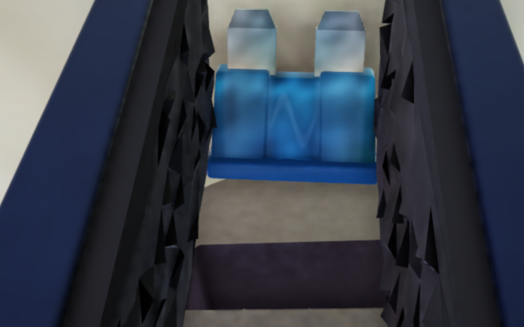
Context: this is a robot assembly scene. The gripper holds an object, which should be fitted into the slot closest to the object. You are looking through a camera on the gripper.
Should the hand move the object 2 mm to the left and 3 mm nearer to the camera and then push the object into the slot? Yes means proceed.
No. Swing the object's rear end 8.6° to the left and 7.8° nearer to the camera, pivoting on its leading end. Turn it 2.9° clockwise, as seen from its rear end. Then make that move, and slide it straight in.
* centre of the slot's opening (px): [288, 273]
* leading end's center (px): [292, 171]
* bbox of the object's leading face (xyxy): [206, 157, 378, 186]
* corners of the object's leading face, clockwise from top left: [211, 157], [375, 163], [378, 186], [206, 179]
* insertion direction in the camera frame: [0.15, 0.85, 0.51]
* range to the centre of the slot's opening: 9.5 cm
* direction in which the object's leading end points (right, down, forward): [0.00, 0.92, 0.39]
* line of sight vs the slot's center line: 47.2°
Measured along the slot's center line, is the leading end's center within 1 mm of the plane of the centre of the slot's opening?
no
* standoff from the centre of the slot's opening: 12 mm
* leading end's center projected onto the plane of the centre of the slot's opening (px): [303, 253]
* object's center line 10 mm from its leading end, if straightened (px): [281, 95]
